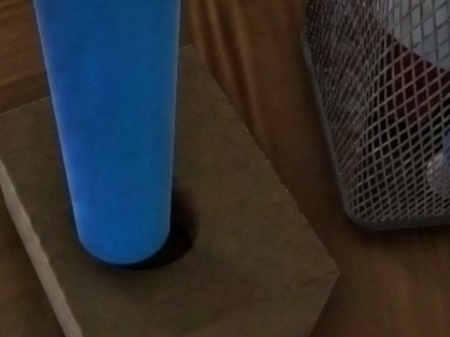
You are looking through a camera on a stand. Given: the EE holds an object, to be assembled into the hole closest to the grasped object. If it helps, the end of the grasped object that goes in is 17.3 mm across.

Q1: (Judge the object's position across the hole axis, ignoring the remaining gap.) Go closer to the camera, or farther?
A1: Farther.
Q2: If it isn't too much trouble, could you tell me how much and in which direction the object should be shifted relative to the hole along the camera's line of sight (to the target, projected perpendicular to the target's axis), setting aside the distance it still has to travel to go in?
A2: 4.1 mm away from the camera
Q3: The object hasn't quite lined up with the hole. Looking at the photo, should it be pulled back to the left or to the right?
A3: It should be pulled back to the right.
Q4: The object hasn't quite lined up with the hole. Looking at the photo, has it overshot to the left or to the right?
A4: It has overshot to the left.
